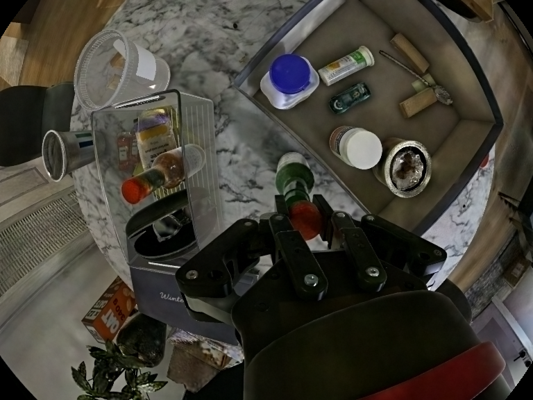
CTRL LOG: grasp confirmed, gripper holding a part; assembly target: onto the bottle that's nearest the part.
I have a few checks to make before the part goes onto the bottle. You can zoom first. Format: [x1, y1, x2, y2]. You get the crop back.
[240, 160, 340, 260]
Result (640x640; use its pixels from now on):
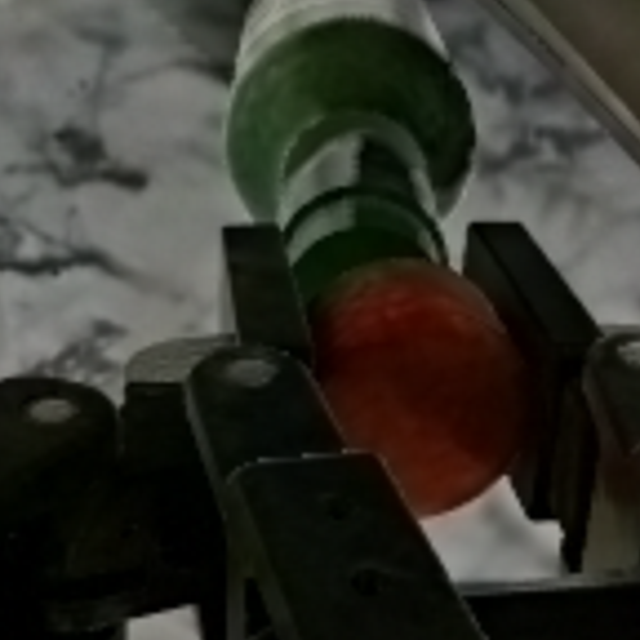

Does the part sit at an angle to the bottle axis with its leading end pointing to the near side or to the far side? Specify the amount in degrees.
3 deg to the near side

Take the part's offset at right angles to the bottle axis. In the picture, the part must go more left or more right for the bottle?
More left

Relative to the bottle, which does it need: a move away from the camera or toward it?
away

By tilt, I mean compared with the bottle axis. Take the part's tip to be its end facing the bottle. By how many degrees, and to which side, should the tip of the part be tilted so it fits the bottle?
8° to the right

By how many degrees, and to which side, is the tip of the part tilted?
8° to the left

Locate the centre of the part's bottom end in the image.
(393, 359)

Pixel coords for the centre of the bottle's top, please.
(364, 305)

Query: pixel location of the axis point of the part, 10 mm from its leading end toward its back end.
(410, 401)

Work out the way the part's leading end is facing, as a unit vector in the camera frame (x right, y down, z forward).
[-0.05, -0.39, 0.92]

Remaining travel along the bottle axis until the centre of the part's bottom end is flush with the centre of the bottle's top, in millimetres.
27.5 mm

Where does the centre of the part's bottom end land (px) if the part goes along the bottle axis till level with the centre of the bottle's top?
(382, 272)
